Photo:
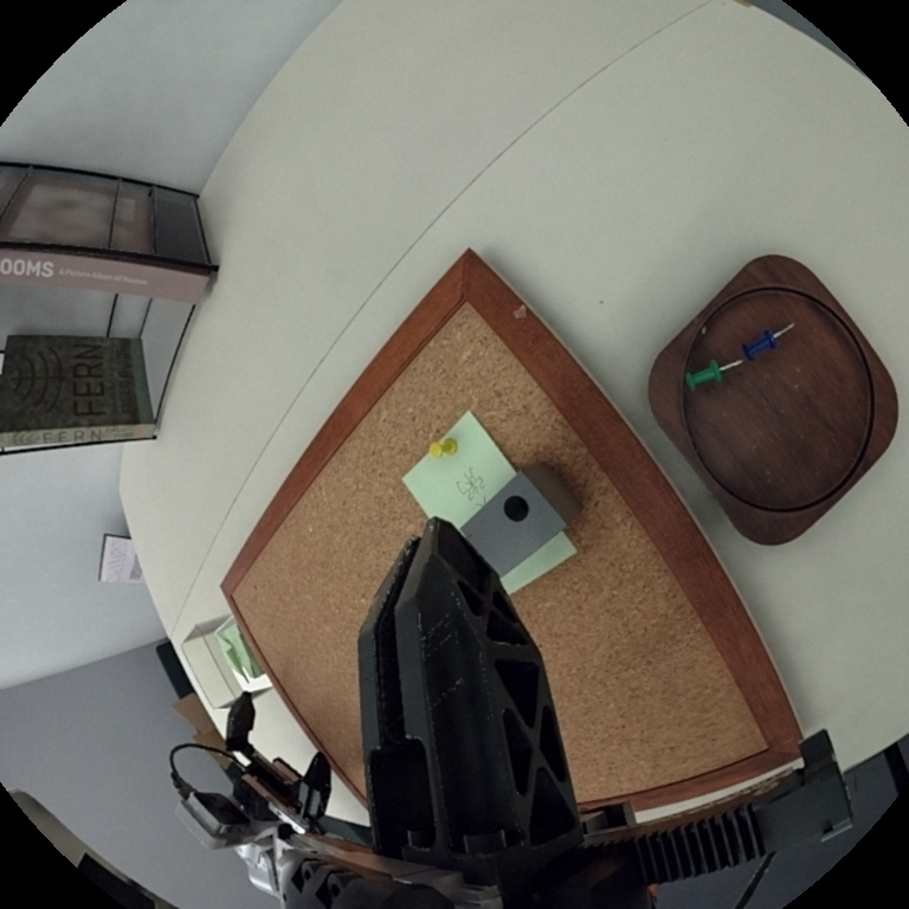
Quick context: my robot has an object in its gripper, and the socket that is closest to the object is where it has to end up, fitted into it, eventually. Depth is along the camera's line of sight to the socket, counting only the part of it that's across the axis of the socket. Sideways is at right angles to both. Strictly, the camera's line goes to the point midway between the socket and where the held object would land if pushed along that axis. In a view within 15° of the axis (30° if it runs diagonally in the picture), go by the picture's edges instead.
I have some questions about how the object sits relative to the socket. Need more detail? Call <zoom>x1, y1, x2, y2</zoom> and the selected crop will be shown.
<zoom>440, 460, 560, 580</zoom>
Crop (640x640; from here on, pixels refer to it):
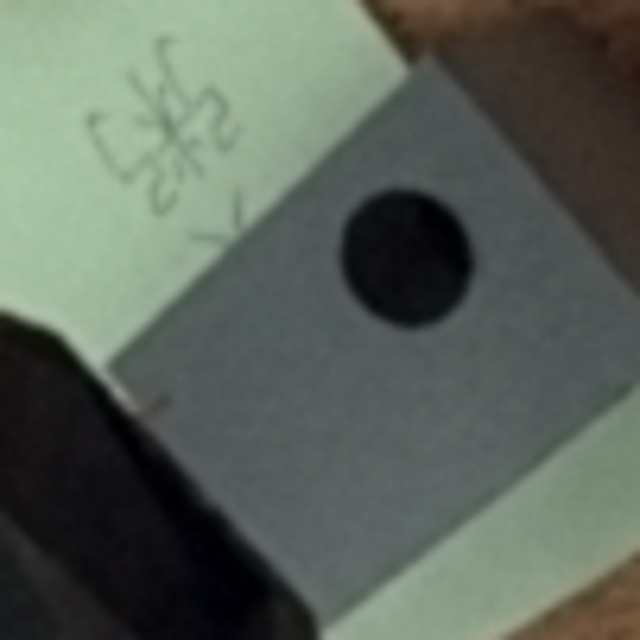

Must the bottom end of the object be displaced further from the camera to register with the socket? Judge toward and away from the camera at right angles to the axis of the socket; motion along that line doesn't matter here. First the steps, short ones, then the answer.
Leading end at (172, 396), socket at (405, 258)
Gap along the axis ≈ 28.6 mm
Pushed straight in, it lands at (380, 276)
Its miss has a component of 30.5 px further from the camera
Scale that way ≈ 13.63 px/mm
Offset = 30.5 / 13.63 = 2.2 mm
So: no

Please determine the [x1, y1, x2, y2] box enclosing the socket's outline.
[338, 187, 473, 328]

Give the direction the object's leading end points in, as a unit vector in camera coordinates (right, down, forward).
[0.52, -0.12, 0.84]

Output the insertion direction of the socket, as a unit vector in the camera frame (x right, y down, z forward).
[0.52, -0.10, 0.85]

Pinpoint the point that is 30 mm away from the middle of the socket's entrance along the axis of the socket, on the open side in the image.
(189, 384)

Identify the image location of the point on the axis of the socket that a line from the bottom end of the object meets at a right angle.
(201, 377)

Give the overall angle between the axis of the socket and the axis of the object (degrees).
1
